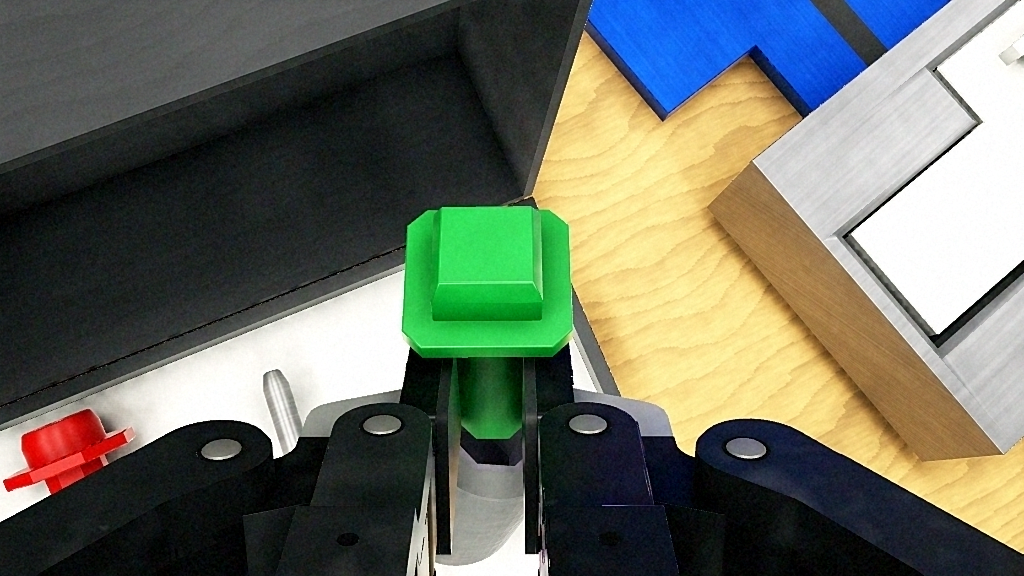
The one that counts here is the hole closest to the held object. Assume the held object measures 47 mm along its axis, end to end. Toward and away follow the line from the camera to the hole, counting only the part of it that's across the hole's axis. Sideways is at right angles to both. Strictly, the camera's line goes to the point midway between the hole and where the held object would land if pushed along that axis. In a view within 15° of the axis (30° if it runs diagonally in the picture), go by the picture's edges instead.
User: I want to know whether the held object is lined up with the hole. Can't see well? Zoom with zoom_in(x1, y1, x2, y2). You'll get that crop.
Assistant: zoom_in(340, 200, 690, 550)
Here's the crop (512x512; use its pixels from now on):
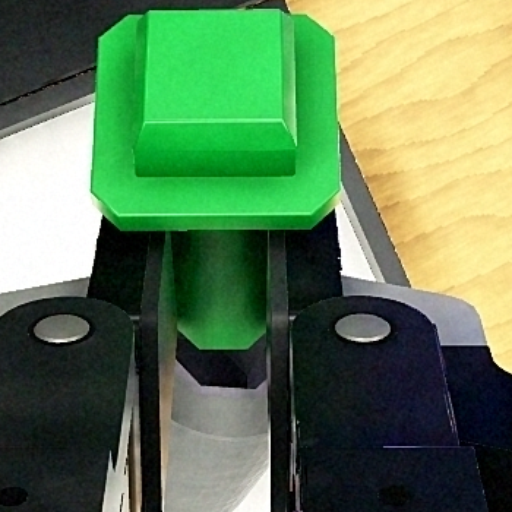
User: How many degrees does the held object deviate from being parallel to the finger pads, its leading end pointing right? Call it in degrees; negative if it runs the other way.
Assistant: 0.4
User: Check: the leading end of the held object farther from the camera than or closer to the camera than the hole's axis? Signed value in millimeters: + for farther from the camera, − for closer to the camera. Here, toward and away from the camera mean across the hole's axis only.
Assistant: -3
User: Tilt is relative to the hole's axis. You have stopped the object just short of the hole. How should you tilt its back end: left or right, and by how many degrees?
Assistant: Right, 13.4°
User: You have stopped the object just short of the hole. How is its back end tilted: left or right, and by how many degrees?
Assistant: Left, 13.4°
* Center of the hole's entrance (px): (228, 324)
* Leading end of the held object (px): (223, 299)
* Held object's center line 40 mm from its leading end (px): (215, 104)
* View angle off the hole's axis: 23.4°
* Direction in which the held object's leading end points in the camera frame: [0.01, 0.55, 0.84]
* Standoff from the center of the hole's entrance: 13 mm
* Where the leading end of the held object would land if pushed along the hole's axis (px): (203, 338)
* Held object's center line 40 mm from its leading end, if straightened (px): (304, 145)
